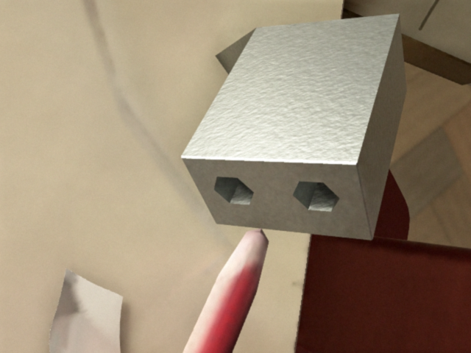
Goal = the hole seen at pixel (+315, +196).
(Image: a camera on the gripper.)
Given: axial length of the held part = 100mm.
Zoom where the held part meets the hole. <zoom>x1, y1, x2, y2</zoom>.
<zoom>190, 93, 450, 353</zoom>
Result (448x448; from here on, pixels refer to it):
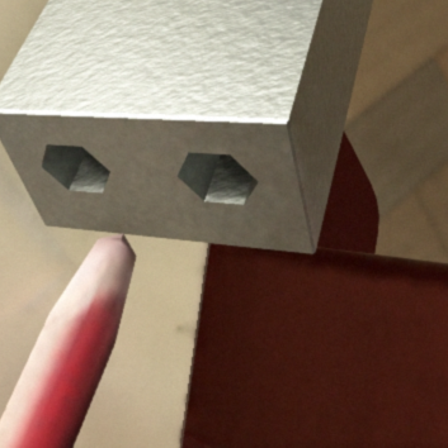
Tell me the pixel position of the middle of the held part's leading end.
(123, 233)
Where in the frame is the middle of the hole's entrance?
(216, 179)
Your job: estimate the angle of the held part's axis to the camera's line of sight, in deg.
61.3
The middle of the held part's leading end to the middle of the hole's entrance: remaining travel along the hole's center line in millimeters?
11 mm
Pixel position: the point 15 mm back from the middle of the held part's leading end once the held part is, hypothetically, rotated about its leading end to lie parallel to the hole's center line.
(82, 334)
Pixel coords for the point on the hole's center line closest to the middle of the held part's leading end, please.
(195, 243)
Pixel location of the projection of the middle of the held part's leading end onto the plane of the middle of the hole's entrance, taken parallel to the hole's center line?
(148, 171)
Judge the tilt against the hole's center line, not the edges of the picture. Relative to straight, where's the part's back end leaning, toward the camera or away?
It's leaning away from the camera.
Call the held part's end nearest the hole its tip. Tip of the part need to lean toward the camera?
No
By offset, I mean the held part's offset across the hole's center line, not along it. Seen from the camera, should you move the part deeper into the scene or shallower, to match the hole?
Shallower
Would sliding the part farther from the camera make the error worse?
Yes
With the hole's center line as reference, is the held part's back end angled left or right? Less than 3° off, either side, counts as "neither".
neither
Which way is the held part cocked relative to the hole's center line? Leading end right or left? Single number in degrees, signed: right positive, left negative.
1.5
